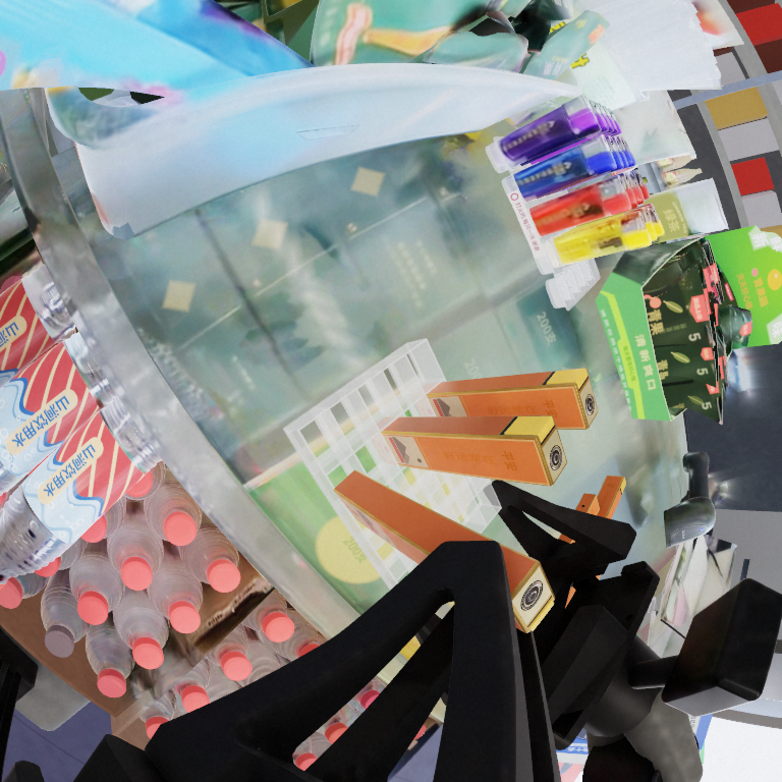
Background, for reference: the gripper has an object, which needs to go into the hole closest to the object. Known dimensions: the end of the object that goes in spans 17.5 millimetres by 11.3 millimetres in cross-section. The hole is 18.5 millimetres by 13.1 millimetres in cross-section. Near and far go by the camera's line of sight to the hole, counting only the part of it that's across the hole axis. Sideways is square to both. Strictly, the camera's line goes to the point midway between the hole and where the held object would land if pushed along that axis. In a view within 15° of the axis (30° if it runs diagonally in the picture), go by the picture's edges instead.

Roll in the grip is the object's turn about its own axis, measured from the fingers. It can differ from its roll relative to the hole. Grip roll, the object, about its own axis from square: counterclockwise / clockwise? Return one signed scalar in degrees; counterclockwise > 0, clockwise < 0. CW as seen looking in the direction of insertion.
1.3
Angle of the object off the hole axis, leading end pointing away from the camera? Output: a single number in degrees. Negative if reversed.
0.9
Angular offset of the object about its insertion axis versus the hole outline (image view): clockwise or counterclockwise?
counterclockwise
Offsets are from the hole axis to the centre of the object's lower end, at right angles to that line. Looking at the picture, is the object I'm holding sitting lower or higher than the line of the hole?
lower
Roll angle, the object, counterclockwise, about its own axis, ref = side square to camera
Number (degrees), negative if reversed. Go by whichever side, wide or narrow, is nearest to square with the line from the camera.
-16.0
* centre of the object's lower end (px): (356, 495)
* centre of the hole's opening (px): (352, 484)
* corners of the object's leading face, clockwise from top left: (331, 489), (354, 468), (378, 500), (357, 520)
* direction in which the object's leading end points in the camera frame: [-0.53, -0.08, 0.84]
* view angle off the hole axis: 32.3°
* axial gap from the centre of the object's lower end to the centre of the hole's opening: 3 mm
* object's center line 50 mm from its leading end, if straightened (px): (454, 524)
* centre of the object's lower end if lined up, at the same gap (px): (357, 485)
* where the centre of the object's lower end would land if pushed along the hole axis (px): (351, 493)
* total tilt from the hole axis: 8.5°
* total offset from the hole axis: 4 mm
